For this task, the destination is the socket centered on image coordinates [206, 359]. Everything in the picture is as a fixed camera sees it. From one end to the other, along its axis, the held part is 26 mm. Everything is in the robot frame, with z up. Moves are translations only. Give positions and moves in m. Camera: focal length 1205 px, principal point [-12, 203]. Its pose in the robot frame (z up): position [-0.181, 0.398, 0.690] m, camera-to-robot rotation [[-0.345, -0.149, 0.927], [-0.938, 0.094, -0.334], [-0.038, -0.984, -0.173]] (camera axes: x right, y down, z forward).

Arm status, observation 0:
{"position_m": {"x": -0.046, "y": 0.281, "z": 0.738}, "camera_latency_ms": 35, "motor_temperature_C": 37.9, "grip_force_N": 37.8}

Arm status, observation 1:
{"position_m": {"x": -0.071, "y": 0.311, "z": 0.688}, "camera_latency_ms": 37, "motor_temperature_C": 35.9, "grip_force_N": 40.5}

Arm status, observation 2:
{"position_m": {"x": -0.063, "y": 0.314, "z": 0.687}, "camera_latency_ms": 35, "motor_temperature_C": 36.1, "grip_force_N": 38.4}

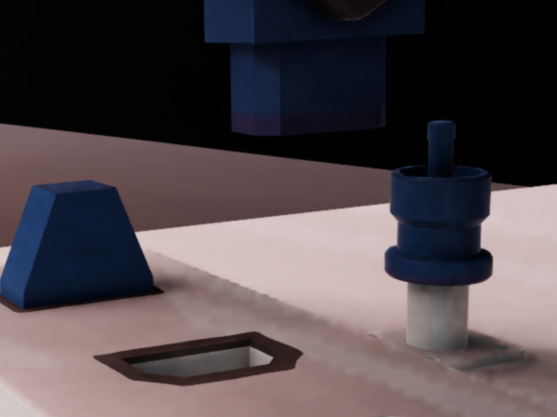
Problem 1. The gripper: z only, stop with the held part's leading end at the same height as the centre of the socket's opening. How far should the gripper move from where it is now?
{"x": 0.000, "y": 0.000, "z": -0.028}
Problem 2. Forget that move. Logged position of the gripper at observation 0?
{"x": -0.046, "y": 0.281, "z": 0.738}
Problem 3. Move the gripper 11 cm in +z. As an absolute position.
{"x": -0.063, "y": 0.314, "z": 0.797}
